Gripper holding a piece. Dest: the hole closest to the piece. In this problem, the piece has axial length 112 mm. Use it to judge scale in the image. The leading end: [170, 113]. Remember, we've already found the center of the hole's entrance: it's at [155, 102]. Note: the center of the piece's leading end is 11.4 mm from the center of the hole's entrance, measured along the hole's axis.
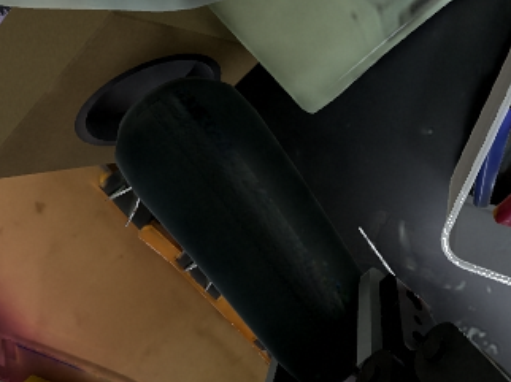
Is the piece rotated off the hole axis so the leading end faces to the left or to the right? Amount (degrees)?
left, 4 deg

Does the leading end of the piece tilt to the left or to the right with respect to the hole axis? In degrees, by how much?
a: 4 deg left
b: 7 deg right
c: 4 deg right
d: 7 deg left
a
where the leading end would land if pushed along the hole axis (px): [156, 91]
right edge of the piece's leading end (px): [217, 86]

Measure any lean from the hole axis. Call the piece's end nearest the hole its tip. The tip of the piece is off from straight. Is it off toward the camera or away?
away

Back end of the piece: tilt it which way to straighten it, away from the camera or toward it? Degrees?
Away from the camera, 7°
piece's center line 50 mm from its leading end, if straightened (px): [238, 219]
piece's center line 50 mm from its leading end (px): [243, 210]

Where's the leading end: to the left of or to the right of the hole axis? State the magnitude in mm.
right, 2.7 mm

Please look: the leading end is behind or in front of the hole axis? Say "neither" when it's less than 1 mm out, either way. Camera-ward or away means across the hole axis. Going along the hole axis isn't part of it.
in front
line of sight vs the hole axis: 63 deg
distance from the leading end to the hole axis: 8.5 mm
